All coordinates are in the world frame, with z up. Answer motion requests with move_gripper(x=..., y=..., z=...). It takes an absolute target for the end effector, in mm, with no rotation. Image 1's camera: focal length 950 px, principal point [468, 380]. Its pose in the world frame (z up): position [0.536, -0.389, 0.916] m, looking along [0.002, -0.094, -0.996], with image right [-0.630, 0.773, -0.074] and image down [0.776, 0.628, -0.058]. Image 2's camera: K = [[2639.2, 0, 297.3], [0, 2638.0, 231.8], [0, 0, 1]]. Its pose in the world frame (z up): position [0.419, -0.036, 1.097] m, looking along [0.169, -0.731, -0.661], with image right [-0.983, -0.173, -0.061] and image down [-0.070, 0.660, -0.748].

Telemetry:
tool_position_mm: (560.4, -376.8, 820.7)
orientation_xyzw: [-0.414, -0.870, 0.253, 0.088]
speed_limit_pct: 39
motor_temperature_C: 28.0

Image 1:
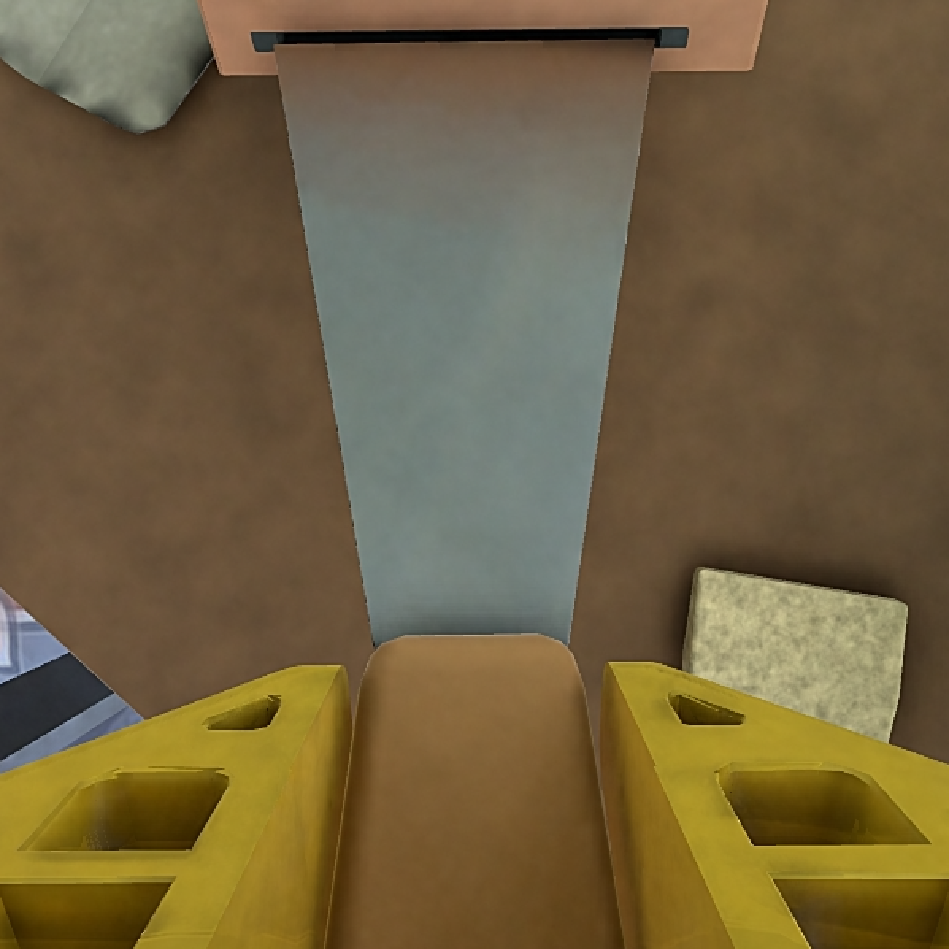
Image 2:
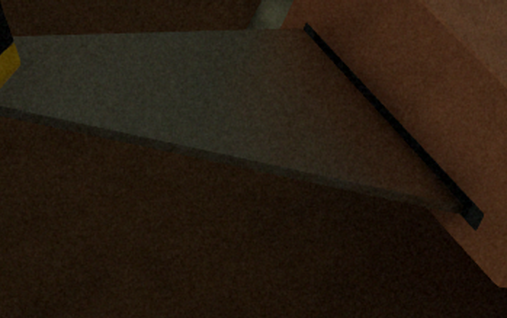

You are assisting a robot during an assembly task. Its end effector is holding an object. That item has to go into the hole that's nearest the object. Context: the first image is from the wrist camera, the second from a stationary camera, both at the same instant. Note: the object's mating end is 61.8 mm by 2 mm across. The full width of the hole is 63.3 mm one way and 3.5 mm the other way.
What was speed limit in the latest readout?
39%
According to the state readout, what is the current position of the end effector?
(560.4, -376.8, 820.7)
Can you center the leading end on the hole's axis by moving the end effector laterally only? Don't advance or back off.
move_gripper(x=560.4, y=-376.4, z=820.3)
